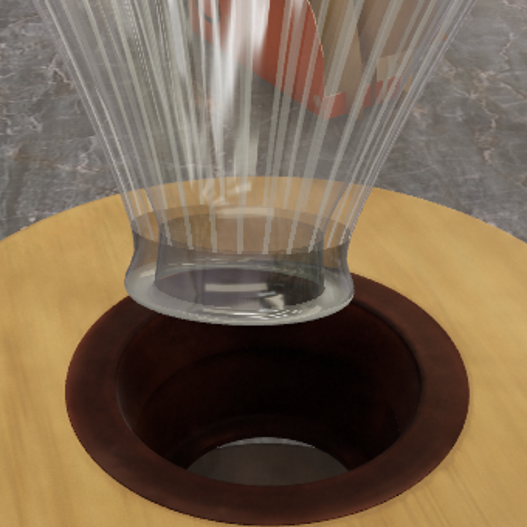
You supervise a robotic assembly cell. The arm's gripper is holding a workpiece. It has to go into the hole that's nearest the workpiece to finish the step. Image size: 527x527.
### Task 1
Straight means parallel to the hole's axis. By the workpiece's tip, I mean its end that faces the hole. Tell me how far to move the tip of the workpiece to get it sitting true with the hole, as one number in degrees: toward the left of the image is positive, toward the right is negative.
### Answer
-2°
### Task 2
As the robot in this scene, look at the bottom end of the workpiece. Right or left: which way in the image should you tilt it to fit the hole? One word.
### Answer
right
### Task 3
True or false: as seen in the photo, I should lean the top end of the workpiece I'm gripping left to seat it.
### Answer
True
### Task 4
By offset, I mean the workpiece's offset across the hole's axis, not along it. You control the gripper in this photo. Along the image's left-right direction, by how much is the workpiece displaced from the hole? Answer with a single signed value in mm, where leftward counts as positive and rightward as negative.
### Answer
+4.4 mm
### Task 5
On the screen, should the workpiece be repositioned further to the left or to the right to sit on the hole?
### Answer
It should be repositioned further to the right.
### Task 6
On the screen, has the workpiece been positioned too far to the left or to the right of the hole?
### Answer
It has been positioned too far to the left.
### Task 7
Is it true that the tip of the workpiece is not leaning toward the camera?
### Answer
No
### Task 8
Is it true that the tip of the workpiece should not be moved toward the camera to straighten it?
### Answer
Yes
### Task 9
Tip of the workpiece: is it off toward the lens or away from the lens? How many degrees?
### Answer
Toward the lens, 20°
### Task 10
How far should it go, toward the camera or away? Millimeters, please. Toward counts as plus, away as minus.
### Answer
+2.5 mm
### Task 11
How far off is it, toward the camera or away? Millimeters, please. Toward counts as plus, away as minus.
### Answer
-2.5 mm
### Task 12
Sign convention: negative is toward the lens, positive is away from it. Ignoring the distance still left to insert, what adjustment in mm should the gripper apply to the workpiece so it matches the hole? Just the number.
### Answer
-2.5
